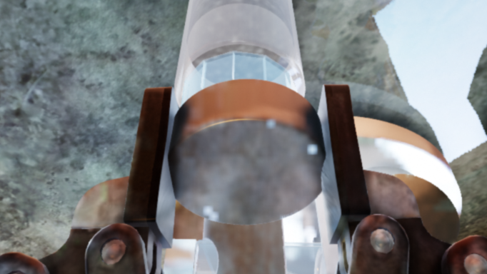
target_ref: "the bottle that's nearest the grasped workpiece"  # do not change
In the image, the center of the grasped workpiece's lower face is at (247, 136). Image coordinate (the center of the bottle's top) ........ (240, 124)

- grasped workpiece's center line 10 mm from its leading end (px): (247, 162)
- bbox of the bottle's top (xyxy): [178, 77, 300, 163]
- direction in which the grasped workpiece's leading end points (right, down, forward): [-0.06, -0.65, 0.76]
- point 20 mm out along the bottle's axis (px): (239, 177)
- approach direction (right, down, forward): [-0.06, -0.67, 0.74]
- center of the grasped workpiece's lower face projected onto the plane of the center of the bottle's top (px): (247, 118)
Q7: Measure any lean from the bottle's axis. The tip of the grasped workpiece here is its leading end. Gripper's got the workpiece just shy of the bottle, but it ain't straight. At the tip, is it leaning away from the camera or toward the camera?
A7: Away
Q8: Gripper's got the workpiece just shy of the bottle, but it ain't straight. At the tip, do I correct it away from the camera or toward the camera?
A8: Toward
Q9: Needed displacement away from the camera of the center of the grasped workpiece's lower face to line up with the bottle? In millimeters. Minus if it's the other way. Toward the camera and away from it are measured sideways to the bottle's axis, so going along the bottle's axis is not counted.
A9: 2.4
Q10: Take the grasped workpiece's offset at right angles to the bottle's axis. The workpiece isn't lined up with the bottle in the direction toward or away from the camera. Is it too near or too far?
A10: Too near
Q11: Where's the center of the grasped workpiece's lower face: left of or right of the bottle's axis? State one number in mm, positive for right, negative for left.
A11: 2.0
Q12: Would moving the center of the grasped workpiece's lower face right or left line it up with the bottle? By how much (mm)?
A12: 2.0 mm left
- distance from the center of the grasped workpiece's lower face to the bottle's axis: 3.2 mm
